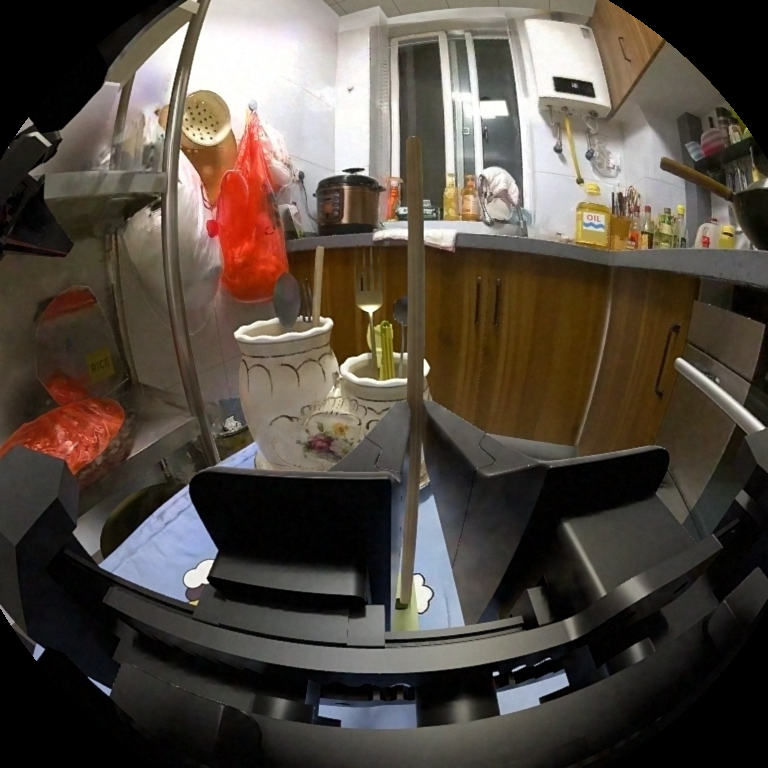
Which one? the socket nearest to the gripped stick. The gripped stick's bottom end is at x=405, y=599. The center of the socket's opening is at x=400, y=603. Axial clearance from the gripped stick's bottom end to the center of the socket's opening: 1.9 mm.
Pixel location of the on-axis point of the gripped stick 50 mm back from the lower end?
x=408, y=549
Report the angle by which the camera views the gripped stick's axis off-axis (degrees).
30°
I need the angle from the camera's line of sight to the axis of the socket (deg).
26°
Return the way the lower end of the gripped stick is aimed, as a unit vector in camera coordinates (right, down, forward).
[0.01, 0.94, 0.33]
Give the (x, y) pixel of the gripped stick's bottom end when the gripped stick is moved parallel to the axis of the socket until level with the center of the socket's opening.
x=405, y=601
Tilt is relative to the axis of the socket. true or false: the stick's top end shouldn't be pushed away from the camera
true
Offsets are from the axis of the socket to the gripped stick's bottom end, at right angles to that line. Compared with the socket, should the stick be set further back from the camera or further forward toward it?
Further forward
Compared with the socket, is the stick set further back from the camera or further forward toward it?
Further back
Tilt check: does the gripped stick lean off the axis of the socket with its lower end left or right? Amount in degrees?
0°
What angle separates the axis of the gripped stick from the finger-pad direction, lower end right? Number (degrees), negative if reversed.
0
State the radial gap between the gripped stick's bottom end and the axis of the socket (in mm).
3 mm
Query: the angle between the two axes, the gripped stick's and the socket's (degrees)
4°
